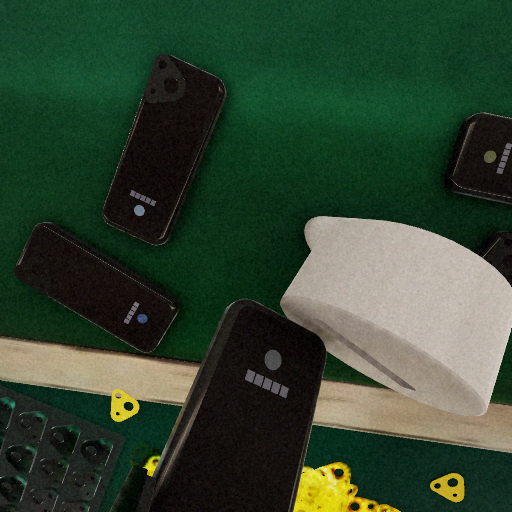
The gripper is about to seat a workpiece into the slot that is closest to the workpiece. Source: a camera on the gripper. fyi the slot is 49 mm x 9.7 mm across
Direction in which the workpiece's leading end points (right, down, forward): [0.34, -0.80, 0.49]

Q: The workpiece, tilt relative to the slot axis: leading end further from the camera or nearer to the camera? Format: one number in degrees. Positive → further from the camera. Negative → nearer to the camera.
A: +7

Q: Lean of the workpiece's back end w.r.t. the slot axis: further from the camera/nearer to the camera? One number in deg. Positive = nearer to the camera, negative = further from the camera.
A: +7
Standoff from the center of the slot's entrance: 4.7 mm

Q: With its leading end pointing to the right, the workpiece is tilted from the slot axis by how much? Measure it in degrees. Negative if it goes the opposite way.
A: -14

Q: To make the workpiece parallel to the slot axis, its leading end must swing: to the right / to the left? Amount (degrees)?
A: 14° right
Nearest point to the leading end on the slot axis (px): (357, 364)
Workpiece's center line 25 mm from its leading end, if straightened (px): (249, 371)
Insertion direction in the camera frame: [0.55, -0.77, 0.32]

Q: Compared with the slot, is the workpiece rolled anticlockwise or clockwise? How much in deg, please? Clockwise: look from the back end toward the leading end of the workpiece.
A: 6° clockwise

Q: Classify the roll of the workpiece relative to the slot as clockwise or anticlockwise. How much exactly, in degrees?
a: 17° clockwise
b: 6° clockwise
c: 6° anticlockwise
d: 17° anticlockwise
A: b
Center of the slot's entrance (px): (362, 354)
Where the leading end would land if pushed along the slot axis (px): (288, 308)
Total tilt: 16°
